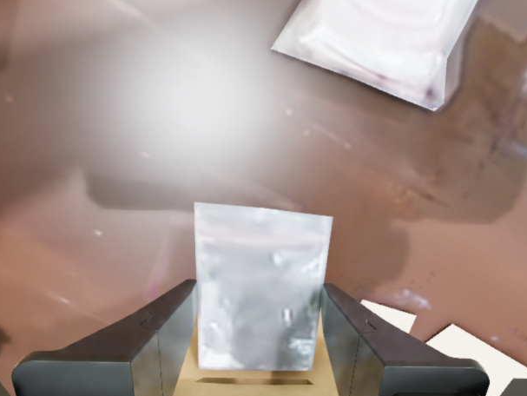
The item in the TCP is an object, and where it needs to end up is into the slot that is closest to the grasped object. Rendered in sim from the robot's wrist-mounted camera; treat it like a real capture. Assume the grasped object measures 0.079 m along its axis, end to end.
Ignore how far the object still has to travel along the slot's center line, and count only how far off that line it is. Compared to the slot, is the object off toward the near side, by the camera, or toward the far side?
Toward the far side, 3.1 mm.
